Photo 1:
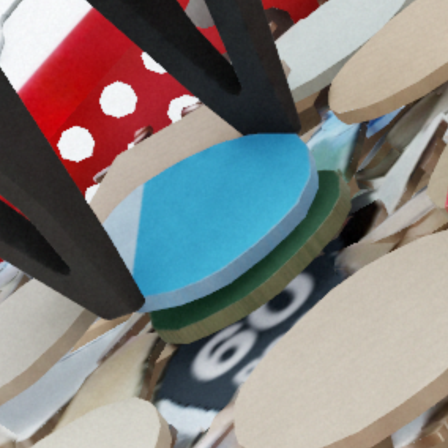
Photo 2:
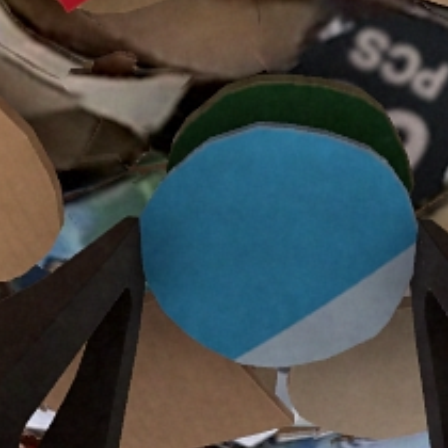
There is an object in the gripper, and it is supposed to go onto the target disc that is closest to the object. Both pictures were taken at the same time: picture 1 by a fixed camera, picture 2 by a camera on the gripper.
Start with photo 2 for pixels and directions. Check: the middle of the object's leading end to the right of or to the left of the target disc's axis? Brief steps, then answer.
Leading end at (278, 250), target disc at (289, 196)
Gap along the axis ≈ 6.6 mm
Pushed straight on, it lands at (278, 231)
Its miss has a component of 13.3 px to the left
Scale that way ≈ 4.77 px/mm
Offset = 13.3 / 4.77 = 2.8 mm
So: left
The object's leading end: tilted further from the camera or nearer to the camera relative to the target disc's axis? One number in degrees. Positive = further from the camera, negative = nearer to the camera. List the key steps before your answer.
If it were straight, the object would be seen about 39° from end-on
It's seen about 26° from end-on
Its tail end leans 39 - 26 = 13° nearer to the camera, so its leading end points further from the camera
So: 13
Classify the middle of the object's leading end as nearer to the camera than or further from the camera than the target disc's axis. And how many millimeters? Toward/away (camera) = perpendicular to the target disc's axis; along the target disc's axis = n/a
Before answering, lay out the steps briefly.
Photo 2: leading end at (278, 250), target disc at (289, 196)
Photo 1: leading end at (204, 225), target disc at (240, 249)
Let g be the gap along the axis, d the offset away from photo 2's camera, and s the offset to the right in photo 2
s ≈ -2.8 mm
In photo 2 it looks 11.2 mm out along the axis: 0.55 g + 0.83 d + 0.02 s = 11.2
In photo 1 it looks 9.1 mm out along the axis: 0.95 g + 0.25 d - 0.18 s = 9.1
Solving: g = 6.6 mm, d = 9.2 mm
So: 9.2 mm further
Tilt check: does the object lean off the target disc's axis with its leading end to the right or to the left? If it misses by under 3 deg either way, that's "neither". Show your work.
Leading end at (278, 250)
10 mm back along its center line: (278, 273)
If it were straight, that would be at (279, 282)
The difference has a component of 0.2 px to the left
At about 5.29 px/mm, that's 0.2 / 5.29 = 0.0 mm
Its tail end leans asin(0.0 / 10) = 0° that way
So: neither
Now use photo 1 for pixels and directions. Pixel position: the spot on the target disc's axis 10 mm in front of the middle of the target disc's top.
(212, 214)
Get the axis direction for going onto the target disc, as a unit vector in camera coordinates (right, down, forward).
[0.60, 0.74, 0.32]
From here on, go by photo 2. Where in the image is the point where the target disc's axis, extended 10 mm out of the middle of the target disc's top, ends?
(291, 224)
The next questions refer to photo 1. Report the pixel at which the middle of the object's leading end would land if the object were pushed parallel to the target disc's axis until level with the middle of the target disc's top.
(222, 247)
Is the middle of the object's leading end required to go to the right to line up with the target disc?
yes
